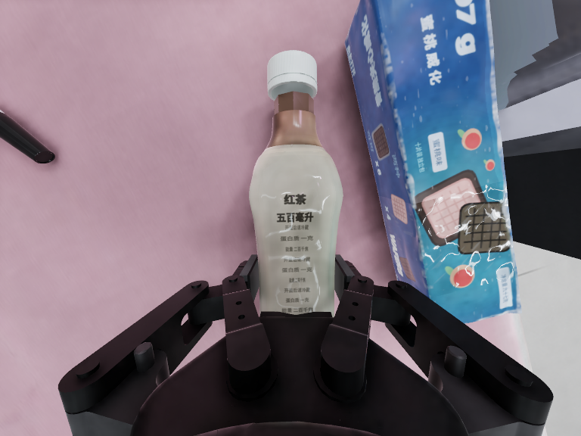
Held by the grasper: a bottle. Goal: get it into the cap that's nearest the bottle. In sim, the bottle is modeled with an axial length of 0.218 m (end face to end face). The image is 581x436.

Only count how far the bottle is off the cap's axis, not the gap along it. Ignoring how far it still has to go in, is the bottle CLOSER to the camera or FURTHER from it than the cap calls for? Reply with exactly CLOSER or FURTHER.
FURTHER
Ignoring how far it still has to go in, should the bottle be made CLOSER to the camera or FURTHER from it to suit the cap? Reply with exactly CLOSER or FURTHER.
CLOSER
